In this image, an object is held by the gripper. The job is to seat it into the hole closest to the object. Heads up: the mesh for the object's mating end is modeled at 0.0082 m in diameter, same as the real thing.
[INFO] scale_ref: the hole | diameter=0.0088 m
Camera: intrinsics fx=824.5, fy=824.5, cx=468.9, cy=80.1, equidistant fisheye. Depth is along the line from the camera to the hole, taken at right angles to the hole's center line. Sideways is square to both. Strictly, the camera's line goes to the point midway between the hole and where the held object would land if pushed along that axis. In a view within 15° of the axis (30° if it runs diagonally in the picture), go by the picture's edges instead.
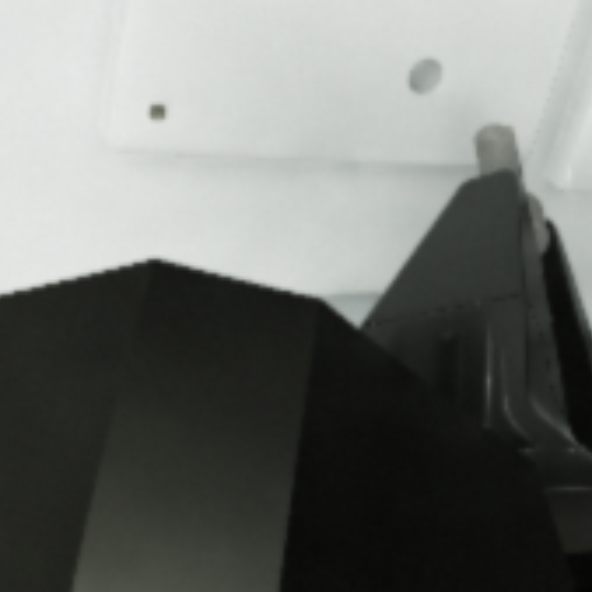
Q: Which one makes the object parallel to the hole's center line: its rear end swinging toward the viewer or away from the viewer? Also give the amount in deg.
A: Hard to tell from this view: probably between 18 degrees toward and 12 degrees away. I'd look again from closer, or from another side.
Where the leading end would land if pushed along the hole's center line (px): x=422, y=77
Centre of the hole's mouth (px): x=426, y=76
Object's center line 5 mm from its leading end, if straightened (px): x=507, y=148
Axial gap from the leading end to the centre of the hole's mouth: 32 mm
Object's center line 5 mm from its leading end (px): x=497, y=154
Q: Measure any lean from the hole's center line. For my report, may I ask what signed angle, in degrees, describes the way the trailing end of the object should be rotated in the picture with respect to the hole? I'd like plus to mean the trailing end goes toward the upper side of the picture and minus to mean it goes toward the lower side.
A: +27°
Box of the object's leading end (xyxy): [474, 122, 514, 151]
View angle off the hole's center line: 37 degrees
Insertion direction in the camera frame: [-0.50, -0.38, 0.77]
